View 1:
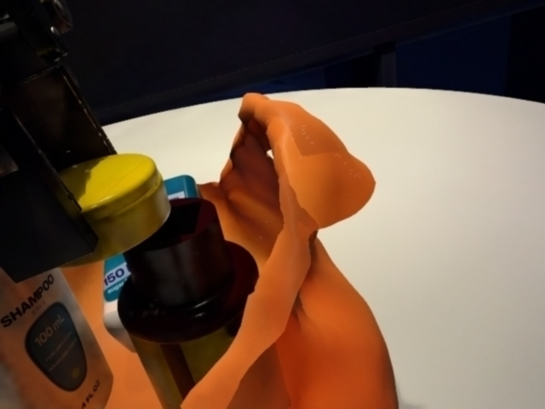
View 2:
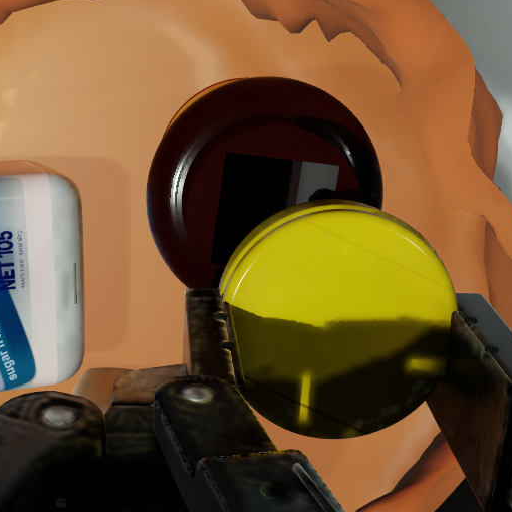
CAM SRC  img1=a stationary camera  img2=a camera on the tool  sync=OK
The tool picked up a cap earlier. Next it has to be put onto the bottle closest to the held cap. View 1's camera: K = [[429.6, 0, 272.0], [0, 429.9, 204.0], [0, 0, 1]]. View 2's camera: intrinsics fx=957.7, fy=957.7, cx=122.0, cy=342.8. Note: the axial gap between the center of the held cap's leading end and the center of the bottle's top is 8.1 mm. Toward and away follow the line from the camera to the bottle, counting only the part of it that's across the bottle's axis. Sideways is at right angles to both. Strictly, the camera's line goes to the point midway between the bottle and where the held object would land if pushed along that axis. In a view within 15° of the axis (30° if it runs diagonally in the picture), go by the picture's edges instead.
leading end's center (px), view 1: (104, 226)
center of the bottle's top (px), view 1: (167, 221)
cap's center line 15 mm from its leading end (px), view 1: (83, 181)
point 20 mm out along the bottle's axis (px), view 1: (147, 166)
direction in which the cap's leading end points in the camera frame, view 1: [0.20, 0.86, 0.47]
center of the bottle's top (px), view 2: (273, 215)
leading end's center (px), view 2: (326, 308)
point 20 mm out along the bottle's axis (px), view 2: (284, 231)
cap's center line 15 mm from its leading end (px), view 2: (338, 331)
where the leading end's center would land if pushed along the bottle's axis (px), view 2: (320, 299)
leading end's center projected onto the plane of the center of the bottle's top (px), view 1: (114, 248)

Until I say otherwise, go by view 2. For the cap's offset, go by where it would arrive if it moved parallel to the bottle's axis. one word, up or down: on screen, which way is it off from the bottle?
down

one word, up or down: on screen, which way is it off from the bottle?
down

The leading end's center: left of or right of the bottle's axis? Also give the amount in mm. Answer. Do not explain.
right, 9.4 mm

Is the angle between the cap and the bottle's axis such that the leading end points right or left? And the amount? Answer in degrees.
0°

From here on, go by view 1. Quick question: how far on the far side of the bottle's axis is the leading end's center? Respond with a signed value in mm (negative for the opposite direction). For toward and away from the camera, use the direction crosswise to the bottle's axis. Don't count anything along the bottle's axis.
-4.8
